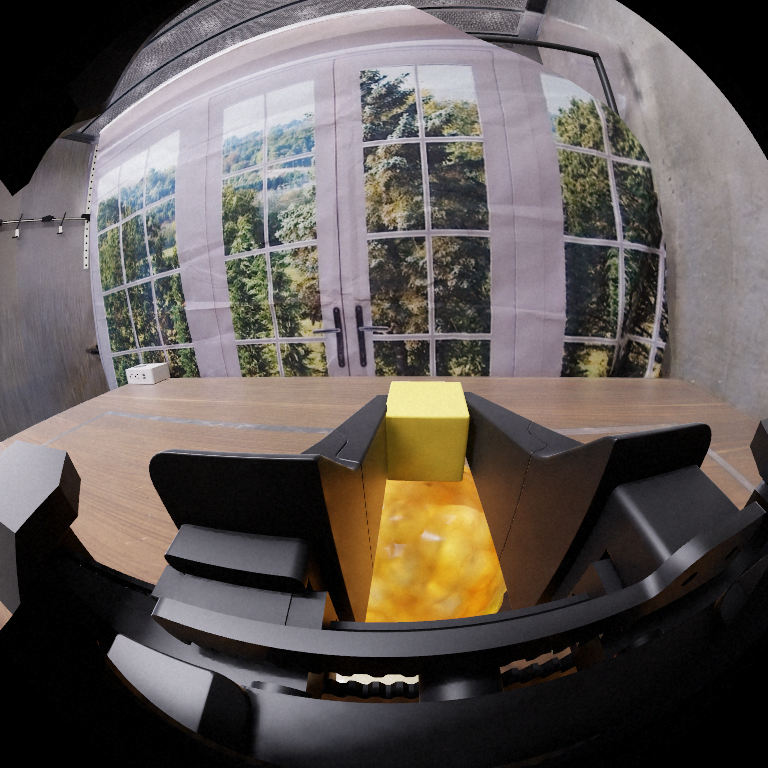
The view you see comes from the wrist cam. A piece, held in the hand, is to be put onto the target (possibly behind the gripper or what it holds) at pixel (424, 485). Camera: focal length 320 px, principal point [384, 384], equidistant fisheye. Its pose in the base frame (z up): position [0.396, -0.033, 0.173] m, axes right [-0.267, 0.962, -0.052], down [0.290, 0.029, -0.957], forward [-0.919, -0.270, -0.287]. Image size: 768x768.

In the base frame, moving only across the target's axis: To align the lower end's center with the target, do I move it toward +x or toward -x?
+x

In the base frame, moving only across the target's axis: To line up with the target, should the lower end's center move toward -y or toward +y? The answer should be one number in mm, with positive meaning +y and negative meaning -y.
0.3

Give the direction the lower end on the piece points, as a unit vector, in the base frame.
[-0.12, -0.04, -0.99]

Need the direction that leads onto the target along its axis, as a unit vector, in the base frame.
[0.00, 0.00, -1.00]

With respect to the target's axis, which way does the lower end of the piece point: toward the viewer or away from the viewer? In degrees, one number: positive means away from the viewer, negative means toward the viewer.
7

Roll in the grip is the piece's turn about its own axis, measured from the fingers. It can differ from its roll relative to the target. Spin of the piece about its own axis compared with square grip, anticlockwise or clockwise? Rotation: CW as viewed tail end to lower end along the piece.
Clockwise

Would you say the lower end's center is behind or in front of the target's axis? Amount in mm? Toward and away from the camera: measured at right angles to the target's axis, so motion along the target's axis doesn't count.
2.8 mm behind

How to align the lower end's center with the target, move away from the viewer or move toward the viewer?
Toward
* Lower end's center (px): [424, 459]
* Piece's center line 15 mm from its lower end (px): [425, 422]
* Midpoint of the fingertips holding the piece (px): [418, 408]
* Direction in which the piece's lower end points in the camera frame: [0.04, 0.91, 0.40]
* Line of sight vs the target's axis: 55 degrees
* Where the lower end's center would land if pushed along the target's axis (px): [424, 481]
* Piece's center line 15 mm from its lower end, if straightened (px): [424, 420]
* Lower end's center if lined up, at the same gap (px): [424, 463]
